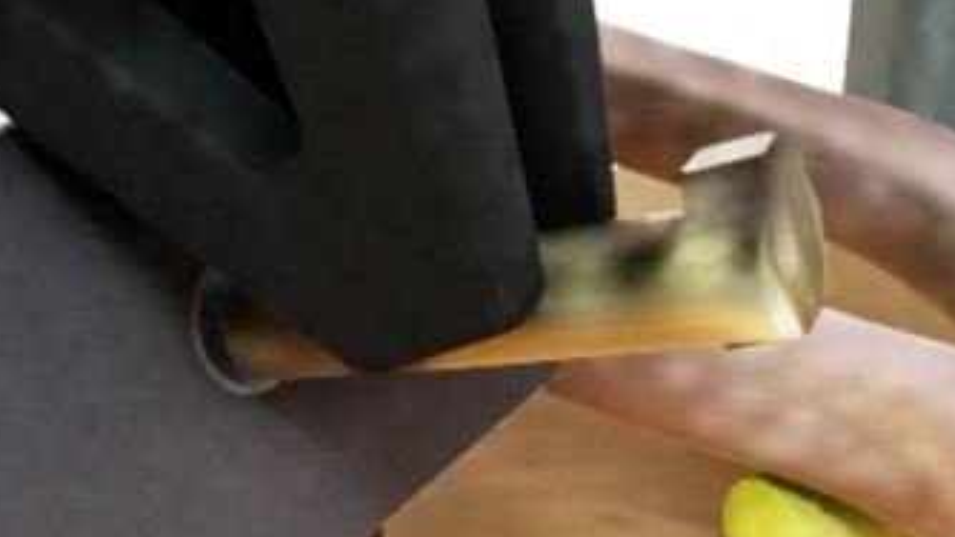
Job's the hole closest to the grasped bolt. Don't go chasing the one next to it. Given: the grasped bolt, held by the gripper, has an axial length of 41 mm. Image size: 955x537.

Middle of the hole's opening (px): (247, 321)
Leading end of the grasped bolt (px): (252, 323)
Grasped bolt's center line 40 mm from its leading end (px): (794, 265)
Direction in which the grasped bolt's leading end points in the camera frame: [-0.80, 0.06, 0.60]
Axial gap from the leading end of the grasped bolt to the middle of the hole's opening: 1.0 mm
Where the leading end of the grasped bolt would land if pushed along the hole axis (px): (242, 325)
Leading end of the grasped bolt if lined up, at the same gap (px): (258, 318)
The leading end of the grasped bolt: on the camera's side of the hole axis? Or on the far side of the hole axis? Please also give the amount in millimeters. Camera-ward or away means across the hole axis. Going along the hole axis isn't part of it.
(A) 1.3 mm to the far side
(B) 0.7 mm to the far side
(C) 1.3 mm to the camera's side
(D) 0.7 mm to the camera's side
D
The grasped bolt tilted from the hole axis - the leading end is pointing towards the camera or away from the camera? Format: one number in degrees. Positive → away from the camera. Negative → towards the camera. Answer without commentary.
-1
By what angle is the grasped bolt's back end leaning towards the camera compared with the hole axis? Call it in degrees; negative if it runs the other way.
-1
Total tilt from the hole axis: 5°
